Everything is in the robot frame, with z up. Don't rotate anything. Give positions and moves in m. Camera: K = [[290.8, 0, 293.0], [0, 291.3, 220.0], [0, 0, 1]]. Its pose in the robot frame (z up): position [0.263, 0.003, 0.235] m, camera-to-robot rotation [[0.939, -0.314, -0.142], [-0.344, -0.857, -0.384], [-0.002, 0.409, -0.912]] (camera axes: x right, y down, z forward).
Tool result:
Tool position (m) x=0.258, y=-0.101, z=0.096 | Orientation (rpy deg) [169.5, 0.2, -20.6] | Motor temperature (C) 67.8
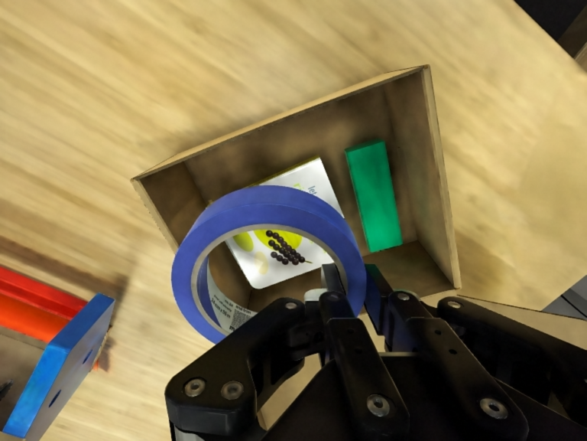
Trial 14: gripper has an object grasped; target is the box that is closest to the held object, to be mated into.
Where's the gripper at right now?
x=0.258, y=-0.101, z=0.096
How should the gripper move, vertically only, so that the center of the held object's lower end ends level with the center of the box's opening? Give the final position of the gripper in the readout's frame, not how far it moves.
x=0.258, y=-0.101, z=0.079
